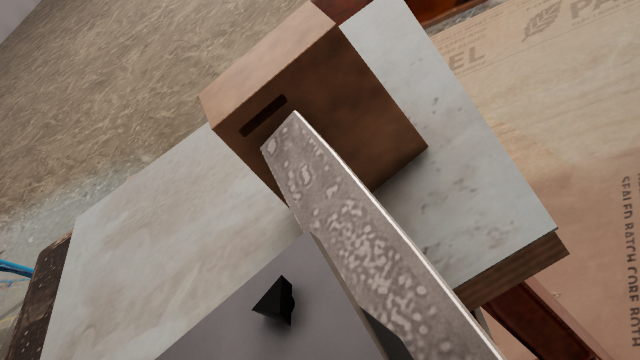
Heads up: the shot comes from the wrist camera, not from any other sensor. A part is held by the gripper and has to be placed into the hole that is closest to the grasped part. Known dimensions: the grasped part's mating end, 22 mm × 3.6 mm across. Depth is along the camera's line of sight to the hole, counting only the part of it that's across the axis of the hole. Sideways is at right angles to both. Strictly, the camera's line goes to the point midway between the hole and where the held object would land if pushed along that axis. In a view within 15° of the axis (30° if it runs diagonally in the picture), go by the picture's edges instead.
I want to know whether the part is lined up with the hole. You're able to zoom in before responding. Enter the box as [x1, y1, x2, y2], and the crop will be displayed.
[160, 60, 410, 310]
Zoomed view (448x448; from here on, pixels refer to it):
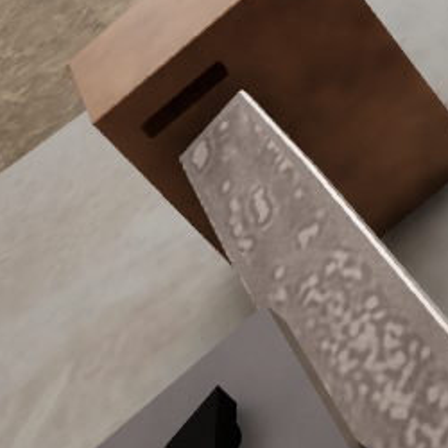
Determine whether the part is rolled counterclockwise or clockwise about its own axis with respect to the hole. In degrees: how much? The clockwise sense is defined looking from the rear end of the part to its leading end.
counterclockwise, 10 degrees
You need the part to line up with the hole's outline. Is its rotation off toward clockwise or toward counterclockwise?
It's off toward counterclockwise.
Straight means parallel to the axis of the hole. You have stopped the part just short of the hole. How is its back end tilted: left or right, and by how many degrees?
Right, 3°
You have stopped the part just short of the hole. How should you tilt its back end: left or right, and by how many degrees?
Left, 3°
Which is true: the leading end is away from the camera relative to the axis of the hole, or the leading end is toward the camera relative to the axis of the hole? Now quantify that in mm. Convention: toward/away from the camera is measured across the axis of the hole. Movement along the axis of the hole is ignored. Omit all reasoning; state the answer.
toward, 0.3 mm
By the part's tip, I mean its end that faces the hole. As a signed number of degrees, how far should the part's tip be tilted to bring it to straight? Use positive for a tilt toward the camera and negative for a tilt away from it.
-13°
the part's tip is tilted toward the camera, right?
yes
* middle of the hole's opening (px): (184, 100)
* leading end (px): (213, 127)
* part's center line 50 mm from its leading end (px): (319, 277)
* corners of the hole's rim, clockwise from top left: (138, 126), (218, 59), (230, 73), (151, 139)
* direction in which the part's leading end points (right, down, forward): [-0.41, -0.57, 0.71]
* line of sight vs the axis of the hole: 25 degrees
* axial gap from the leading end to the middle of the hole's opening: 19.1 mm
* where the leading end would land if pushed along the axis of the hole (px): (193, 93)
